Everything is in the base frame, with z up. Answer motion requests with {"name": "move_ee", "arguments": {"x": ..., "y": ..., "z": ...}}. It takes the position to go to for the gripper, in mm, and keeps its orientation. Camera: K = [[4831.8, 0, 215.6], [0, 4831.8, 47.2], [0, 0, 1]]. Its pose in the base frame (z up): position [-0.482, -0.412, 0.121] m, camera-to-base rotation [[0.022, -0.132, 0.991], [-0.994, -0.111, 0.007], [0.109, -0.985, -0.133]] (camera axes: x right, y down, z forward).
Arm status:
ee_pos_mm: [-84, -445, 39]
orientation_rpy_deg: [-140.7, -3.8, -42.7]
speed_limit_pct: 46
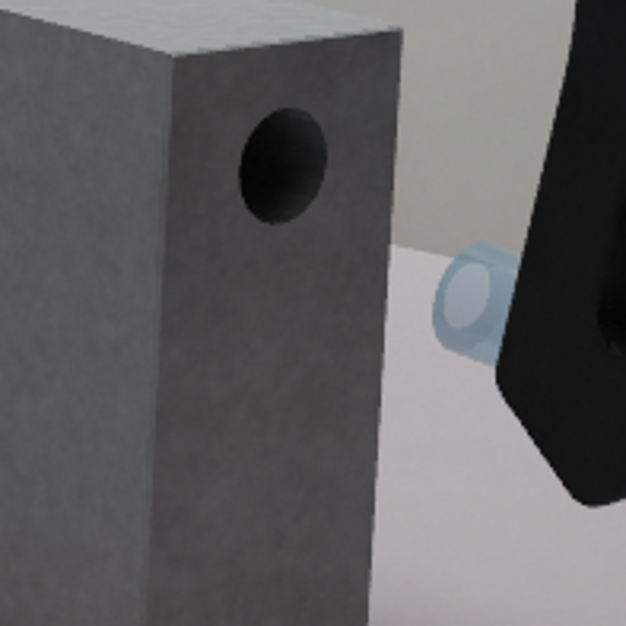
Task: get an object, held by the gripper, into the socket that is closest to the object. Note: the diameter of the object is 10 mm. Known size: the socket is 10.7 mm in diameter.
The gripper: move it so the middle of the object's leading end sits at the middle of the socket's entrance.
{"name": "move_ee", "arguments": {"x": -67, "y": -428, "z": 46}}
